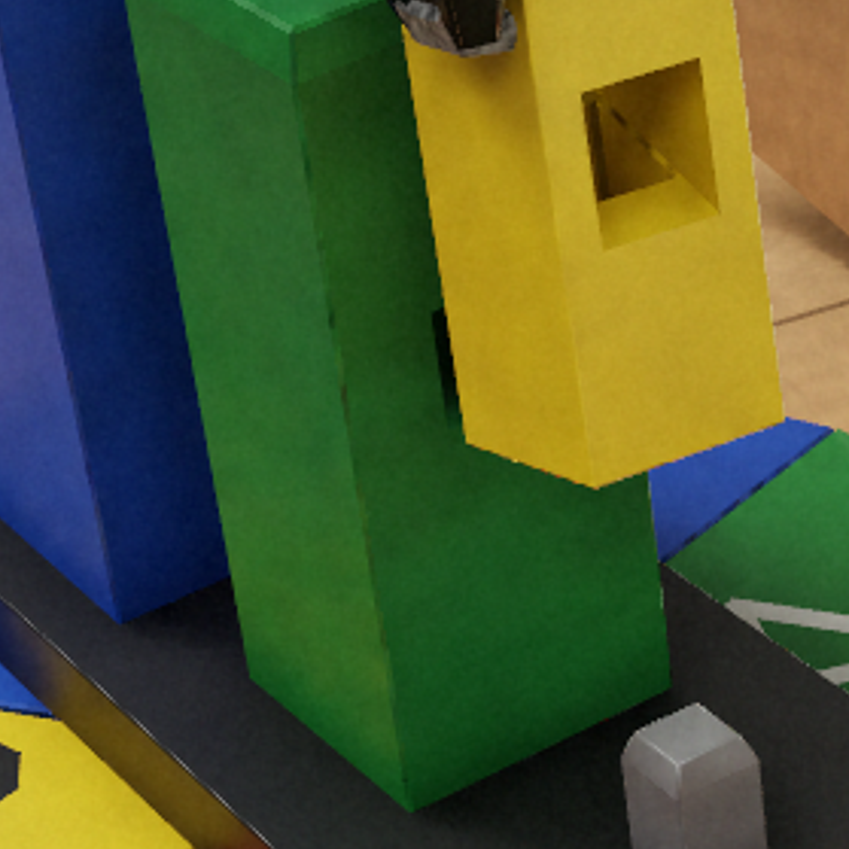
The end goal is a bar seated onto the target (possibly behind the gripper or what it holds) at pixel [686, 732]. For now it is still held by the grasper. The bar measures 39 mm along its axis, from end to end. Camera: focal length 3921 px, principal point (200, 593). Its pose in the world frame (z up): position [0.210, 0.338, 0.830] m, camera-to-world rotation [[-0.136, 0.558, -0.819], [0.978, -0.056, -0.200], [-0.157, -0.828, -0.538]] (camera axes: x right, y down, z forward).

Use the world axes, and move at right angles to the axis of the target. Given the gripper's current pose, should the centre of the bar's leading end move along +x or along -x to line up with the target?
-x
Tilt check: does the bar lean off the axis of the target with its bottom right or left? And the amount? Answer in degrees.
Right, 1°
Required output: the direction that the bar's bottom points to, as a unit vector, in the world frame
[0.22, 0.05, -0.97]
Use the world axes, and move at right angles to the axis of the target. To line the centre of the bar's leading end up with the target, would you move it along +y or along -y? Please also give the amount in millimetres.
+y, 1.5 mm
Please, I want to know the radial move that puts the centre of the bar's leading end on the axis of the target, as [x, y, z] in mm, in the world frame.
[-2.0, 1.5, 0.0]
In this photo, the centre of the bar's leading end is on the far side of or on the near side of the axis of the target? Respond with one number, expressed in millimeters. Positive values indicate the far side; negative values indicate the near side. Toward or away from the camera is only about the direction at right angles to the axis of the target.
-1.8
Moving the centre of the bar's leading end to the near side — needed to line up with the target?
No
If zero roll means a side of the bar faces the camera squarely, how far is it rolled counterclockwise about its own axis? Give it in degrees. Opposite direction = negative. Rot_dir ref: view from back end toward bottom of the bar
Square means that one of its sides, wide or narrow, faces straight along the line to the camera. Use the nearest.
32
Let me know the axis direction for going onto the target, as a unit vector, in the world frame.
[0.00, 0.00, -1.00]
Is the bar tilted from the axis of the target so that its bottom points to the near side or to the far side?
Near side
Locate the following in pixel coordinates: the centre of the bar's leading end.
(624, 434)
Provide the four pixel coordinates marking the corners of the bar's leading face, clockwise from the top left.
(464, 445), (653, 381), (788, 422), (593, 491)
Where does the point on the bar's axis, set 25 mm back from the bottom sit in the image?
(567, 26)
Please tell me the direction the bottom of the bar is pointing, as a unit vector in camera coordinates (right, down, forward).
[0.17, 0.93, 0.33]
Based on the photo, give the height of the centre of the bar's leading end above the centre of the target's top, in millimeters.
23.6 mm
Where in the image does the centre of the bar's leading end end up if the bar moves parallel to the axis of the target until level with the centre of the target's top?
(661, 751)
